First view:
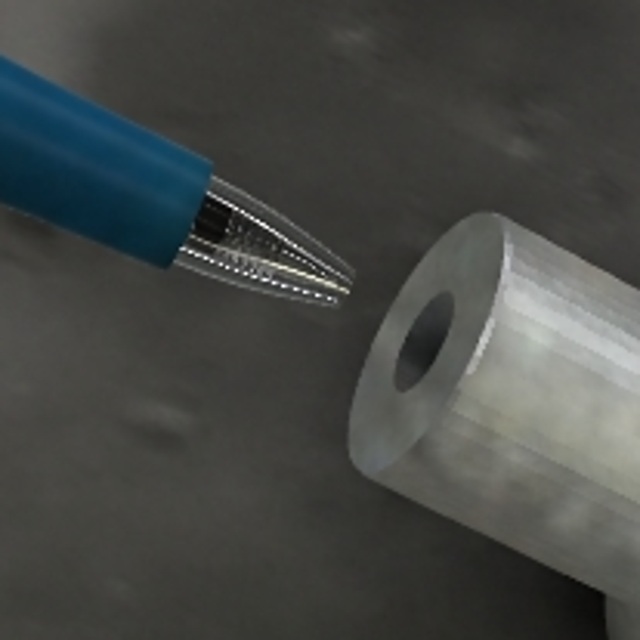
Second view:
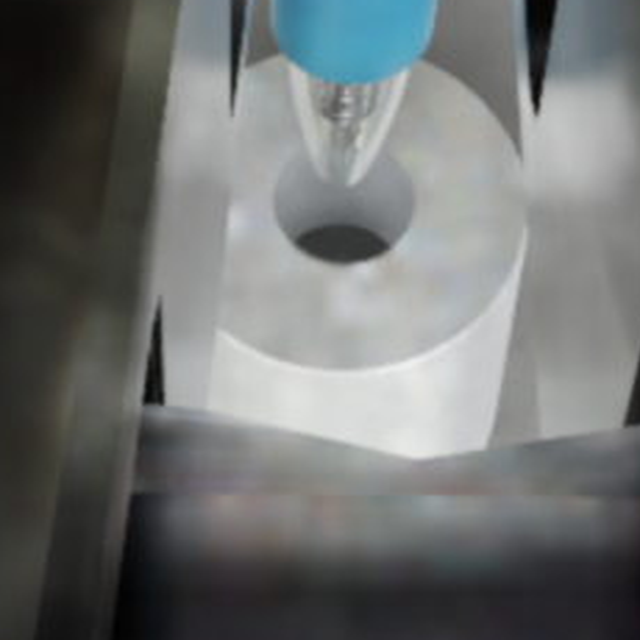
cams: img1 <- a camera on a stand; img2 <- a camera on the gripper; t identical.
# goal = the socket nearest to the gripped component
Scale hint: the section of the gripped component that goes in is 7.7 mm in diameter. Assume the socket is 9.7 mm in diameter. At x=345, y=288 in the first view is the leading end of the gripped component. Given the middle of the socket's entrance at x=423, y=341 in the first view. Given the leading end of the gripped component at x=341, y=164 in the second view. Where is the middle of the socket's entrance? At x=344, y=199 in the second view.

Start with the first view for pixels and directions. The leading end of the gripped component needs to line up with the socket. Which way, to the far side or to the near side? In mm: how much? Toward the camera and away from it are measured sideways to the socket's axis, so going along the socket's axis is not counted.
Far side, 2.3 mm
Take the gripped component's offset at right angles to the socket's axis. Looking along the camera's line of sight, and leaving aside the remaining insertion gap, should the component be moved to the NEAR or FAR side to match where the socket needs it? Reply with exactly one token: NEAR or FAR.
FAR
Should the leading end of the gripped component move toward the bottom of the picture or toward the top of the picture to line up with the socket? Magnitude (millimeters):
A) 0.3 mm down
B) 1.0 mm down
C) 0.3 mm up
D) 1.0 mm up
B
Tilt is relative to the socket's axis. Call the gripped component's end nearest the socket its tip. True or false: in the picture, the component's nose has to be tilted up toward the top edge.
False
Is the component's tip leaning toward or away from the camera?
It's leaning toward the camera.
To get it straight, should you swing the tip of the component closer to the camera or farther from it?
farther
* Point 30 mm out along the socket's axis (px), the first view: x=115, y=182
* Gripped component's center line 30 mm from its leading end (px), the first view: x=13, y=137
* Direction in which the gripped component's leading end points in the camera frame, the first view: [0.88, 0.38, 0.30]
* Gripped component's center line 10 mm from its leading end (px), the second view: x=348, y=67
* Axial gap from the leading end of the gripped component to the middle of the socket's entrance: 9.1 mm
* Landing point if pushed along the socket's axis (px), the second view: x=337, y=232
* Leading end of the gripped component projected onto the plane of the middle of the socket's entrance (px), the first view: x=436, y=335
